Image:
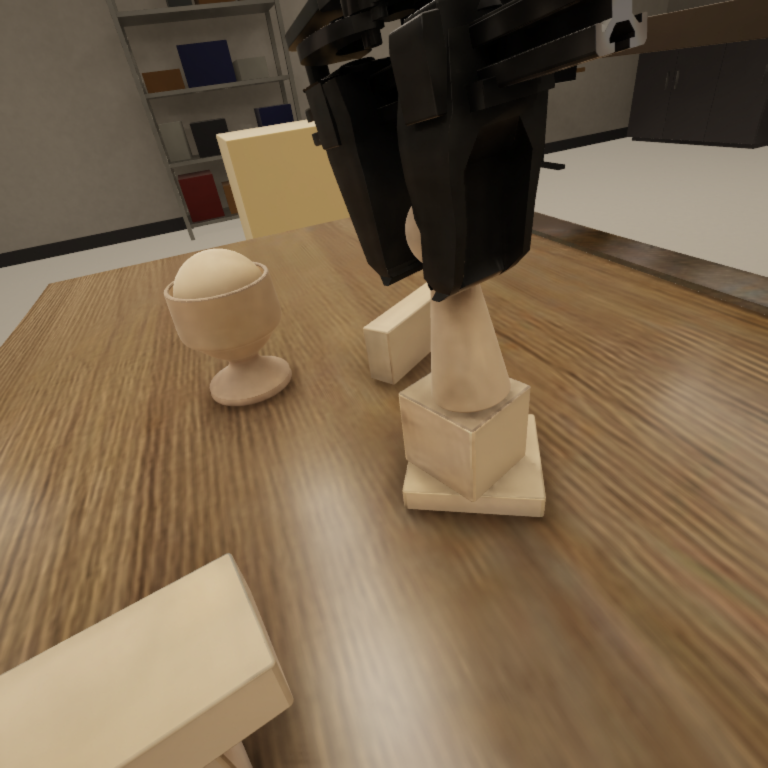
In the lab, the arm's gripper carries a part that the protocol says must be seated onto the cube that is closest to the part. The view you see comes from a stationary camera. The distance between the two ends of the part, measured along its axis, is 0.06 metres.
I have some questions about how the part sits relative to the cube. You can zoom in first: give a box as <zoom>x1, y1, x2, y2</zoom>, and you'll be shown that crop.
<zoom>380, 280, 640, 540</zoom>
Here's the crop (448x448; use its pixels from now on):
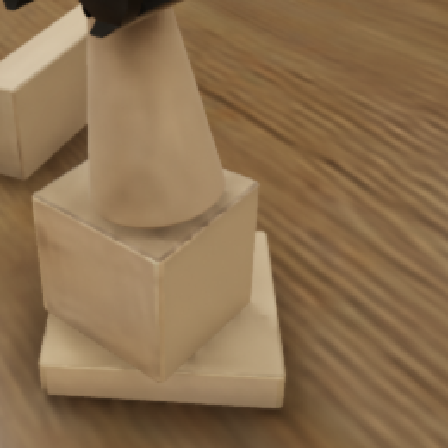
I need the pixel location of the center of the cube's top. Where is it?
[143, 188]
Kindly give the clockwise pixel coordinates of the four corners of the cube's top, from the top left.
[28, 194], [130, 129], [262, 181], [159, 263]
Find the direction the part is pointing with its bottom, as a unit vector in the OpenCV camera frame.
[0.23, 0.82, 0.52]
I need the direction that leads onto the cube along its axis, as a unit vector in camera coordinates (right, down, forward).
[0.12, 0.82, 0.55]
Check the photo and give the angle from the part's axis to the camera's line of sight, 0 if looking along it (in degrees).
56°
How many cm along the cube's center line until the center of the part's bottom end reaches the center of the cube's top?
0.17 cm
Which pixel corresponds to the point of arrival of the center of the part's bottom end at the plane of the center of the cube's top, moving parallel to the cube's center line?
[156, 196]
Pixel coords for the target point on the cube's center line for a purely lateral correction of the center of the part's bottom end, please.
[143, 180]
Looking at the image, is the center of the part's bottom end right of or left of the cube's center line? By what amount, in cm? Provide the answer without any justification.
right, 0.23 cm
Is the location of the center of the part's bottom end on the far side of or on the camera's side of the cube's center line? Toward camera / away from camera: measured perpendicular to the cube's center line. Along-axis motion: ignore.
camera's side
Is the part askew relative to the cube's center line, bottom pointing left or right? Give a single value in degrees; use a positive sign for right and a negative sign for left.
6
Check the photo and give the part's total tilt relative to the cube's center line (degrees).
6°
